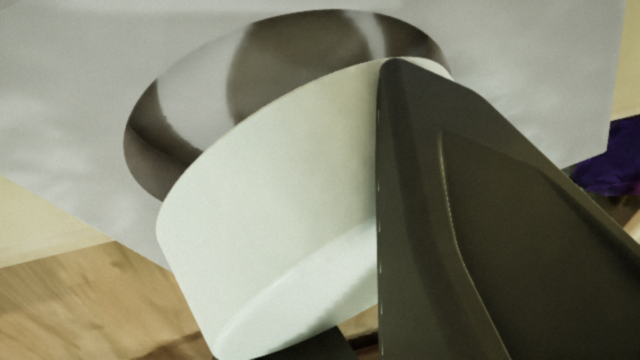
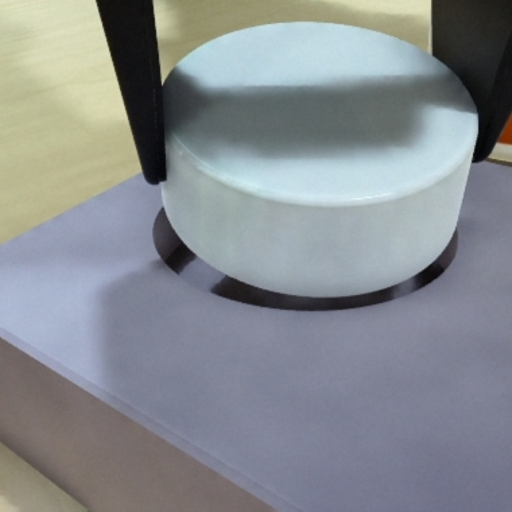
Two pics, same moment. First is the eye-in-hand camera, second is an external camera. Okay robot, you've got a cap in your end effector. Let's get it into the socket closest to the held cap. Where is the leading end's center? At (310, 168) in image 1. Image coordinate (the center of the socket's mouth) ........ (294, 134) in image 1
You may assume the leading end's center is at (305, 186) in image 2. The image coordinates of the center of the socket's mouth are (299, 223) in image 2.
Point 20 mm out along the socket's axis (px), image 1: (331, 260)
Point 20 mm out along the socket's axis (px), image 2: (299, 104)
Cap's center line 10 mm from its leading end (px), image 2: (309, 135)
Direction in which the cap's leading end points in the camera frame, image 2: [0.05, 0.80, 0.59]
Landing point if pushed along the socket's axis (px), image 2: (305, 224)
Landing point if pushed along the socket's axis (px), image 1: (298, 130)
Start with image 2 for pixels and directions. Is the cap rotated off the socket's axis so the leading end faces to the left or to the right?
Left
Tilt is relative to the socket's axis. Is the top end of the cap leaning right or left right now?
Right
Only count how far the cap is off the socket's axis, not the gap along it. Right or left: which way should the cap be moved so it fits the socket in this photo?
left
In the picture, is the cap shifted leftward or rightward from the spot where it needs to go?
It's shifted rightward.
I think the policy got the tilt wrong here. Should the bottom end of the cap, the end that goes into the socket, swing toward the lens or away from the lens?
toward
